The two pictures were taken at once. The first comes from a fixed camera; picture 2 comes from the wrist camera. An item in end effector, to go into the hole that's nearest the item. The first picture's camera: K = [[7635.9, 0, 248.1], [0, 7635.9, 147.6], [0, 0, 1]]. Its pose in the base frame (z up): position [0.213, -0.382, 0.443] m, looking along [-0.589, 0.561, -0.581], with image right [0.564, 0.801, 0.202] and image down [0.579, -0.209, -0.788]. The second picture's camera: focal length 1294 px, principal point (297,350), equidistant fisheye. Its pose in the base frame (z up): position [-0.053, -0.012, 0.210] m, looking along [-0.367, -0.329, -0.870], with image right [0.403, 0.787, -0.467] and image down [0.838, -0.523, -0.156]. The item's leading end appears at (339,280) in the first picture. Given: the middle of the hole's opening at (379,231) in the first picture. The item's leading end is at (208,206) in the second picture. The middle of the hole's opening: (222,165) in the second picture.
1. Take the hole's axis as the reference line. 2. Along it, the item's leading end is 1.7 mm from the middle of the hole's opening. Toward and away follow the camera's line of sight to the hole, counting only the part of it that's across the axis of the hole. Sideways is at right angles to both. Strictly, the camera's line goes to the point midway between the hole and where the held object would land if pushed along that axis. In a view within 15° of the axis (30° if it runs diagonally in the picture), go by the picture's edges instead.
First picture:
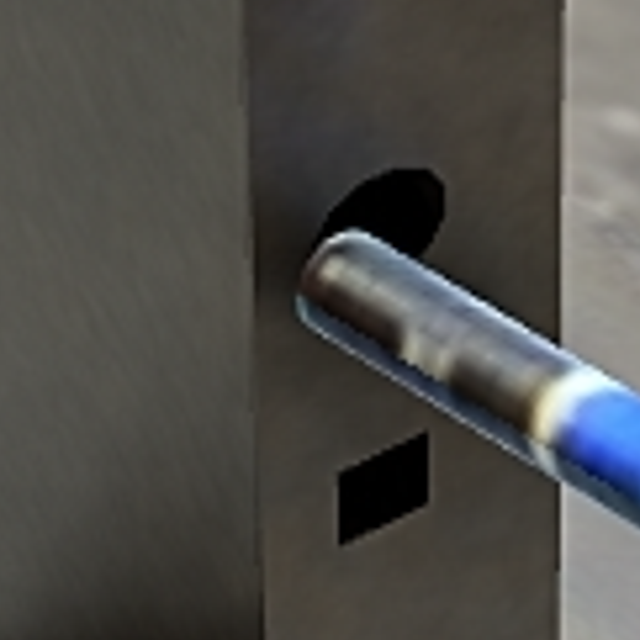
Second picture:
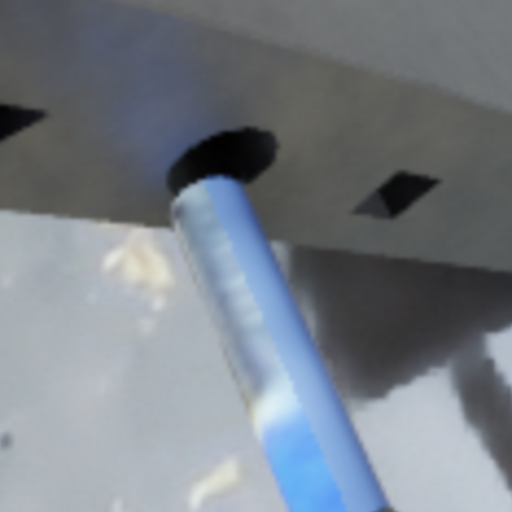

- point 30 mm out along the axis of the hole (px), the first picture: (601,474)
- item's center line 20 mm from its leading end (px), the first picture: (515,387)
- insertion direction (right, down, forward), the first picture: [-0.53, -0.59, 0.61]
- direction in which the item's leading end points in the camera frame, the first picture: [-0.64, -0.38, 0.67]
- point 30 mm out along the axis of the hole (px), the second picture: (337,428)
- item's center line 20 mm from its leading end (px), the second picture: (272,354)
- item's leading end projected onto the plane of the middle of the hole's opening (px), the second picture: (202,193)
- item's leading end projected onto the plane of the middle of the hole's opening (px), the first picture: (327,266)
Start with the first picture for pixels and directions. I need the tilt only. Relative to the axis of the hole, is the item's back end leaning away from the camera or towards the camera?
towards
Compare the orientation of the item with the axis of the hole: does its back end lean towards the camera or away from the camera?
towards
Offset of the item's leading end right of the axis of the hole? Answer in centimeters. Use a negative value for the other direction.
-0.47
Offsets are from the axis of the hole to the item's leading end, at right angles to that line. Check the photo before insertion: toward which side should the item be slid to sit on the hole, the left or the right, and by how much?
The right, 4.7 mm
